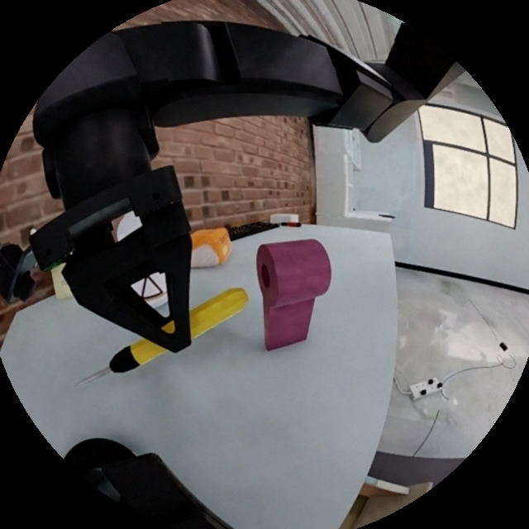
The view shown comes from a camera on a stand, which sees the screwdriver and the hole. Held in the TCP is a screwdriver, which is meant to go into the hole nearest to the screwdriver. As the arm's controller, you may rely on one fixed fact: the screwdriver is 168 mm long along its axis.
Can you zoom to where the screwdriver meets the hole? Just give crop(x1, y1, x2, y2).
crop(170, 210, 300, 340)
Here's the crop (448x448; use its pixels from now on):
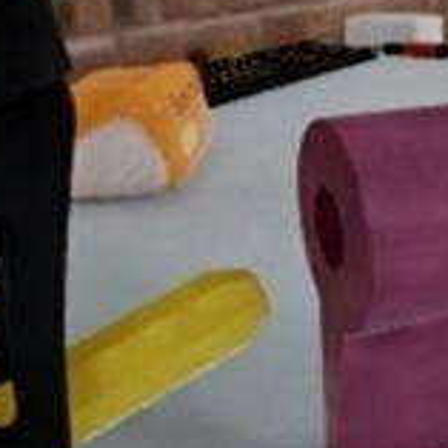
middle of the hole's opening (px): [328, 228]
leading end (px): [257, 290]
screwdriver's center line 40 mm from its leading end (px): [102, 380]
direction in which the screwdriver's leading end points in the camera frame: [0.79, -0.43, 0.44]
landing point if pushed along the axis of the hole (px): [331, 277]
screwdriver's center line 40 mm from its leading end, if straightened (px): [81, 320]

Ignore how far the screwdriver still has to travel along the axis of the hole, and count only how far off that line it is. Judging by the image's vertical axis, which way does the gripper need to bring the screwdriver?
Up

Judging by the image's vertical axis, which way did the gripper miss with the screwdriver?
Down

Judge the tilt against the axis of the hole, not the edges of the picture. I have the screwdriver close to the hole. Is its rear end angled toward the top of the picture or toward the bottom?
Bottom

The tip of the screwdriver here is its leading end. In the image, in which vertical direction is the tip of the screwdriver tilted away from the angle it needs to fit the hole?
Up

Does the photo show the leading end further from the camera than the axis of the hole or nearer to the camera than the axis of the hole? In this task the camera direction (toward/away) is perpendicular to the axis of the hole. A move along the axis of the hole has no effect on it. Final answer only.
further

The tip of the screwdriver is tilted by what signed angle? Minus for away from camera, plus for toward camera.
-8.4°

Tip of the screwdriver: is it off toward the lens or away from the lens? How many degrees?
Away from the lens, 8.4°
